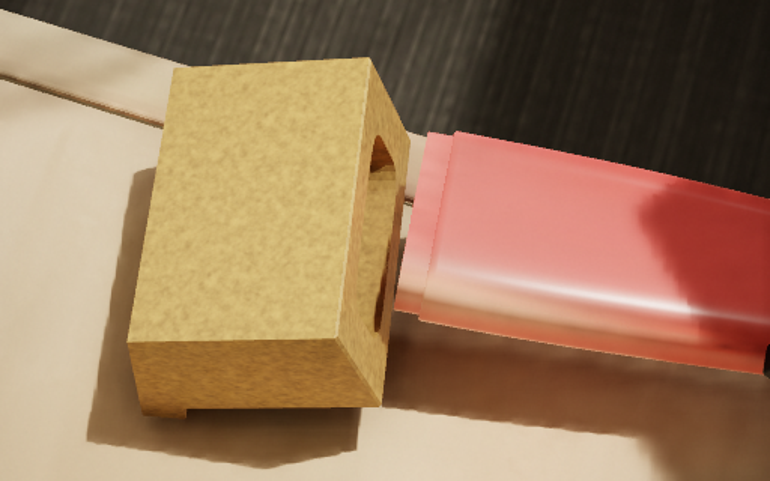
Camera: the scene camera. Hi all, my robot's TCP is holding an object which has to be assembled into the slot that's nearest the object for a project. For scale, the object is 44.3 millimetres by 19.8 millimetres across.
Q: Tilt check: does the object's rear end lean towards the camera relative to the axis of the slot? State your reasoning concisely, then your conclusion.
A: If it were straight, the object would be seen about 75° from end-on
It's seen about 90° from end-on
Its rear end leans 90 - 75 = 15° away from the camera, so its leading end points towards the camera
Final answer: no
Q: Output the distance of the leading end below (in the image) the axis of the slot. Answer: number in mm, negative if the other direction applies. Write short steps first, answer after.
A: Leading end at [409, 219], slot at [376, 235]
Gap along the axis ≈ 7.6 mm
Pushed straight in, it lands at [378, 220]
Its miss has a component of 14.9 px up in the image
Scale that way ≈ 4.32 px/mm
Offset = 14.9 / 4.32 = 3.4 mm
Final answer: -3.4
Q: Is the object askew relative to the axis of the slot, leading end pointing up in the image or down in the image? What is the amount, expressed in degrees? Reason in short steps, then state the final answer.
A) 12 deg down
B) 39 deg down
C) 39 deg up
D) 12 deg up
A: Leading end at [409, 219]
50 mm back along its center line: [622, 260]
If it were straight, that would be at [624, 212]
The difference has a component of 47.6 px down in the image
At about 4.4 px/mm, that's 47.6 / 4.4 = 10.8 mm
Its rear end leans asin(10.8 / 50) = 12° that way, so its leading end points up in the image
Final answer: D
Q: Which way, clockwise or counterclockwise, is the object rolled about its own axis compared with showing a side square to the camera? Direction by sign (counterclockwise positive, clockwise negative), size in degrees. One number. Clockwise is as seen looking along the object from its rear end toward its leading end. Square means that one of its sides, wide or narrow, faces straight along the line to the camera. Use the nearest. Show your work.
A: Across its leading end, its midline runs from [394, 300] to [424, 142]
Square to the camera, that would run from [393, 308] to [426, 131]
So it's rolled about 27° clockwise
Final answer: -27
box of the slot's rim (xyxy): [356, 136, 395, 337]
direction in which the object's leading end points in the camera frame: [-0.98, -0.19, 0.00]
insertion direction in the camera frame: [-0.96, 0.03, 0.27]
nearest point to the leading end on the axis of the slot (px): [408, 234]
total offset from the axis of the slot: 3.8 mm
